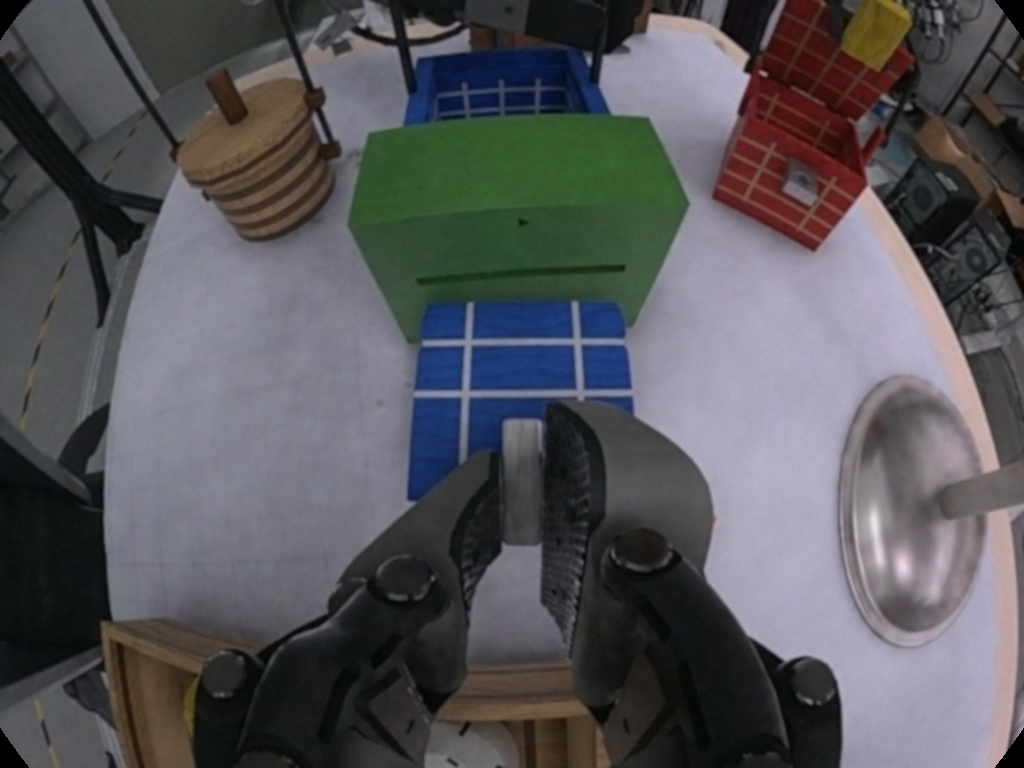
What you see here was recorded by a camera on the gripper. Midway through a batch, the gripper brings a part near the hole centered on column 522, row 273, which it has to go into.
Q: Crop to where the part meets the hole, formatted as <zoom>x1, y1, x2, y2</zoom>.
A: <zoom>300, 220, 690, 610</zoom>
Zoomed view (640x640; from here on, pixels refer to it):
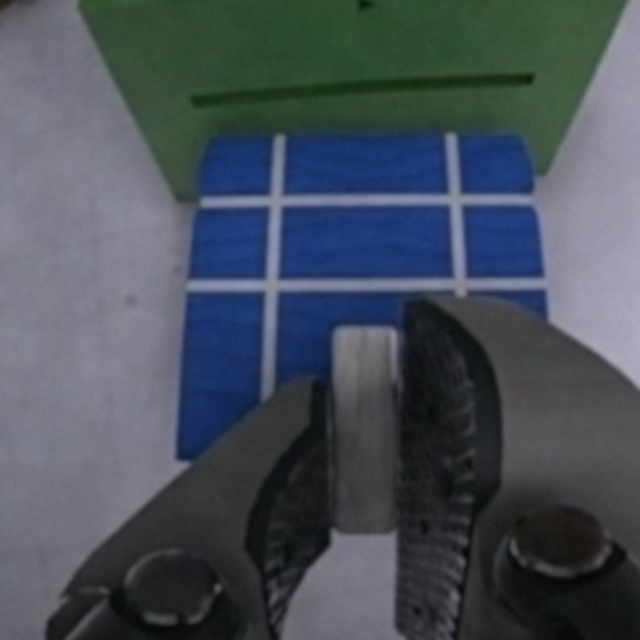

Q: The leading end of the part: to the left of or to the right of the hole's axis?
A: Left

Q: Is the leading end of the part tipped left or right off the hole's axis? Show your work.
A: Leading end at [365, 137]
50 mm back along its center line: [366, 370]
If it were straight, that would be at [388, 369]
The difference has a component of 22.1 px left
At about 5.39 px/mm, that's 22.1 / 5.39 = 4.1 mm
Its back end leans asin(4.1 / 50) = 5° that way, so its leading end points right
Answer: Right

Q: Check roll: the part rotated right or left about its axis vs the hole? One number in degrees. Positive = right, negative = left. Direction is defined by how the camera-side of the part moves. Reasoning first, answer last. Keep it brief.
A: Across its leading end, its midline runs from [210, 141] to [521, 138]
Matched to the hole, that would run from [209, 140] to [520, 139]
So it's rolled about 1° left
Answer: -1

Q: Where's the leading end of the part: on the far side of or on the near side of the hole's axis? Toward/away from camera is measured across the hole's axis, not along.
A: Far side

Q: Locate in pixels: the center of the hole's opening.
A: [364, 87]

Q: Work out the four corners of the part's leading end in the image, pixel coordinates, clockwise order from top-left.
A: [208, 136], [523, 133], [519, 143], [211, 146]

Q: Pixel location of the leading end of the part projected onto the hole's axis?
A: [366, 107]

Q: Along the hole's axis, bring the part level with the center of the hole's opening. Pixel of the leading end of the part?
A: [363, 118]
